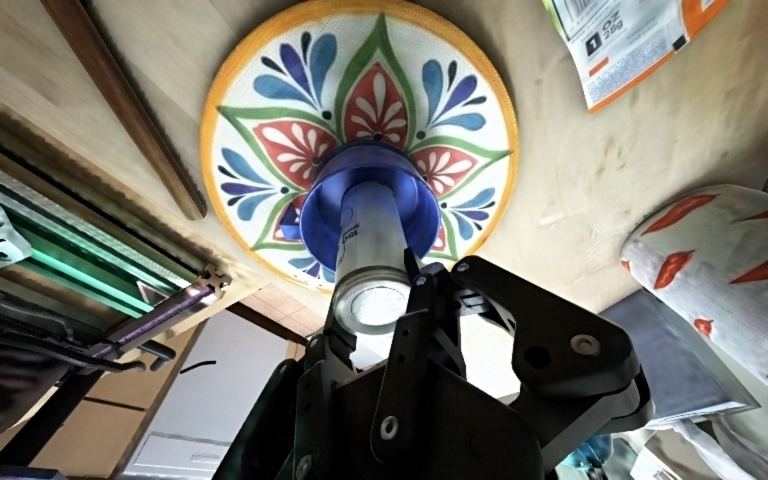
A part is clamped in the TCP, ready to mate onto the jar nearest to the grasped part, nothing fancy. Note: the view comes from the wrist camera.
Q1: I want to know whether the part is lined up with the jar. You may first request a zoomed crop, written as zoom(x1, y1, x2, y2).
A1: zoom(300, 240, 450, 390)
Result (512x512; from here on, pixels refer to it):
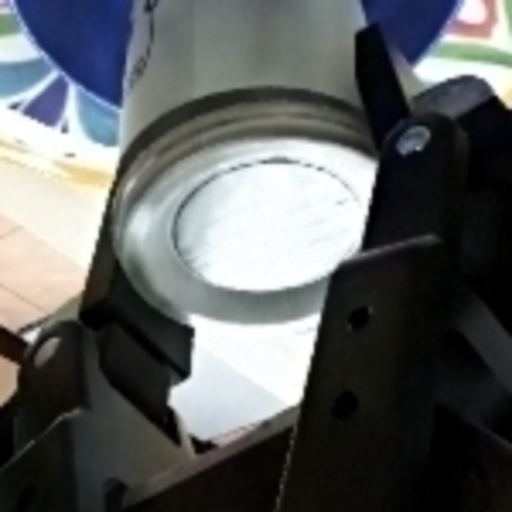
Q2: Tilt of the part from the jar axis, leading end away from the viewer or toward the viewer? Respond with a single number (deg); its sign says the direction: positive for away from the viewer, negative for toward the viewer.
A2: 5
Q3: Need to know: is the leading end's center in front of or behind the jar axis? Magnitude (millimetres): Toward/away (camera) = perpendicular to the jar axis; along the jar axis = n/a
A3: in front, 0.4 mm
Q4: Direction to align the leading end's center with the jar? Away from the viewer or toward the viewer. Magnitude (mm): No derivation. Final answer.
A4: away, 0.4 mm
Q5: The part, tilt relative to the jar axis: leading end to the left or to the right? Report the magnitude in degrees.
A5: left, 2 deg
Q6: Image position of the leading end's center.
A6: [267, 217]
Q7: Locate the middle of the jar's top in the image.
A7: [261, 192]
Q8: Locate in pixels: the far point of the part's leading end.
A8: [275, 312]
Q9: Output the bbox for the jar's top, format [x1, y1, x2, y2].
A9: [113, 86, 403, 276]
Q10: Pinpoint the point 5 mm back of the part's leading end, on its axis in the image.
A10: [270, 241]
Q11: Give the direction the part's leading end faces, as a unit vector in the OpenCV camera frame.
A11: [-0.11, -0.55, 0.83]
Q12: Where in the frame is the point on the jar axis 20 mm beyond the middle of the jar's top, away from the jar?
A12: [269, 298]
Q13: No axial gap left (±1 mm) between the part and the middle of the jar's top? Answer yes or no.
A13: no
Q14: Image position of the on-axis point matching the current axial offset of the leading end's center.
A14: [263, 219]
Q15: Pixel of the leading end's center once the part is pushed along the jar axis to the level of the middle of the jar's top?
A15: [265, 190]
